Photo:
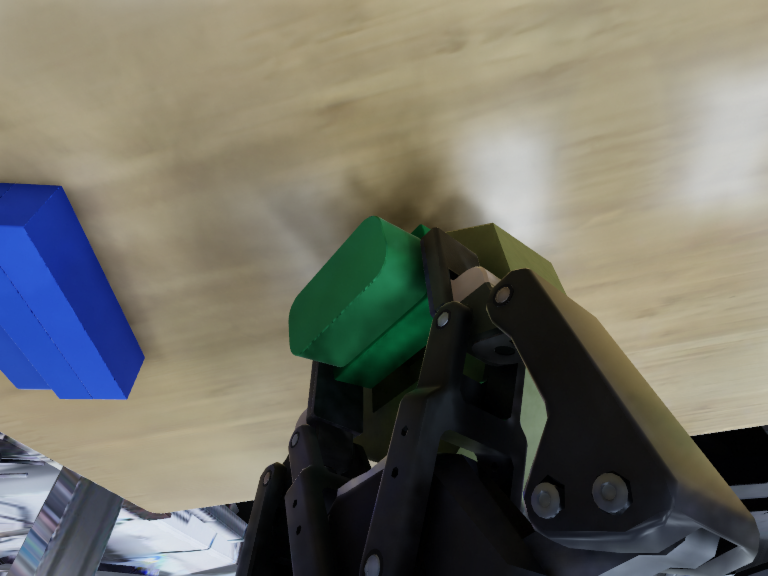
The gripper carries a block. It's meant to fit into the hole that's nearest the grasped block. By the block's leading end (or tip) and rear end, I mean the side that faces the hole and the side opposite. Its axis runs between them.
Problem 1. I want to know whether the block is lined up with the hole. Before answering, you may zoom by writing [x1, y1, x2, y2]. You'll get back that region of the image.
[280, 120, 570, 410]
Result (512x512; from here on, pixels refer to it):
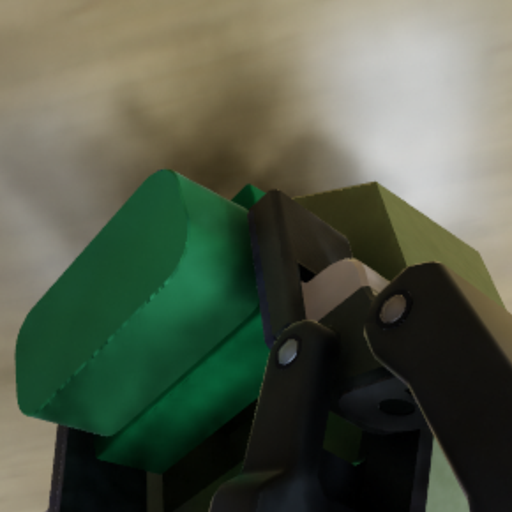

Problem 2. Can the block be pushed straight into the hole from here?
Not yet. Swing the block's rear end 4 degrees up in the image and 8 degrees farther from the camera, pivoting on its leading end. Move the block 7 mm down in the image and 4 mm closer to the camera. Then slide it straight in.
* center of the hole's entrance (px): (245, 392)
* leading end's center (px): (231, 349)
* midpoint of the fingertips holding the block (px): (191, 315)
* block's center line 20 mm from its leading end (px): (164, 324)
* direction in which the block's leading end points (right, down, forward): [0.76, 0.31, 0.56]
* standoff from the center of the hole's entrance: 6 mm
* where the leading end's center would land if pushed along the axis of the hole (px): (250, 358)
